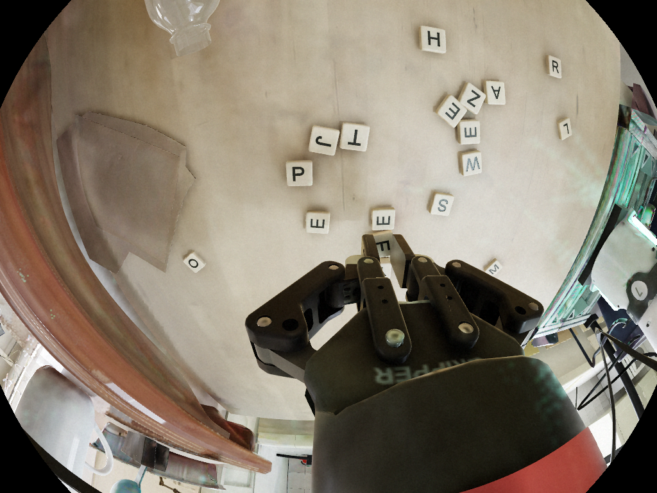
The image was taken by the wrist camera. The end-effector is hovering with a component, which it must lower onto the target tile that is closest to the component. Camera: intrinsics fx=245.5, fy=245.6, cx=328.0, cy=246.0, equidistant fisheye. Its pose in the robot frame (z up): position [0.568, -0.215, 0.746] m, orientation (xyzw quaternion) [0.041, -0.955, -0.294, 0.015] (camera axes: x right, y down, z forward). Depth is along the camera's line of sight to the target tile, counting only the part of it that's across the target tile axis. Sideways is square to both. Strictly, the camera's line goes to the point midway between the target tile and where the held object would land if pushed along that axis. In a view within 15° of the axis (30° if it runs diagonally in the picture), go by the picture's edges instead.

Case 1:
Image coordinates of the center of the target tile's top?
(383,220)
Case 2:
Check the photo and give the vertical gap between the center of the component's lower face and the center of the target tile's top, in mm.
29.3 mm
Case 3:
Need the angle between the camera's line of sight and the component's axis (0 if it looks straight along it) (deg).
32°
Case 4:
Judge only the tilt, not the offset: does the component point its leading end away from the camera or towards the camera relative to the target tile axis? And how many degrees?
away, 4°
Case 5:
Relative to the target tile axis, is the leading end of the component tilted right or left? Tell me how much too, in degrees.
right, 1°
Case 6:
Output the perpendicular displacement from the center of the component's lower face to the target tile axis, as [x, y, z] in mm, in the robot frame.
[-7.6, -3.7, 0.0]
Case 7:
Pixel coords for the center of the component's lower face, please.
(380,243)
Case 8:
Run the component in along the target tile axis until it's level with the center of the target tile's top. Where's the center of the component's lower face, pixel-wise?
(373,223)
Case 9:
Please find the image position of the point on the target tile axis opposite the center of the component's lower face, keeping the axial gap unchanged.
(391,239)
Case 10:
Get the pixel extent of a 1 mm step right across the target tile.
1.2
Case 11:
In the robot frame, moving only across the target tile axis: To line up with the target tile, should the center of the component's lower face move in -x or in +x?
-x
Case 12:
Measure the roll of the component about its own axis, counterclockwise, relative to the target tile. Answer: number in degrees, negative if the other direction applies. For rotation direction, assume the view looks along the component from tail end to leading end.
11
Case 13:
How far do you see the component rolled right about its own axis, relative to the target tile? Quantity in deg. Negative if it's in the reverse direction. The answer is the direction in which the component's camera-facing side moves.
-11
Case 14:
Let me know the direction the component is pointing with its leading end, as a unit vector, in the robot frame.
[-0.04, 0.05, -1.00]
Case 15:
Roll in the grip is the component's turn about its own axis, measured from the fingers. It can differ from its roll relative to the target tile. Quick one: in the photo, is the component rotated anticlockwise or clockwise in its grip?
It's rotated anticlockwise in its grip.
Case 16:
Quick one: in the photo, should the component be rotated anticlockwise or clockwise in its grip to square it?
It should be rotated clockwise in its grip.
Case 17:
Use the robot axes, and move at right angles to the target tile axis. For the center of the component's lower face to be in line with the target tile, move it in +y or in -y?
-y
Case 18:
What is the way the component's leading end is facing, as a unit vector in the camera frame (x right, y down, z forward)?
[0.03, -0.51, 0.86]
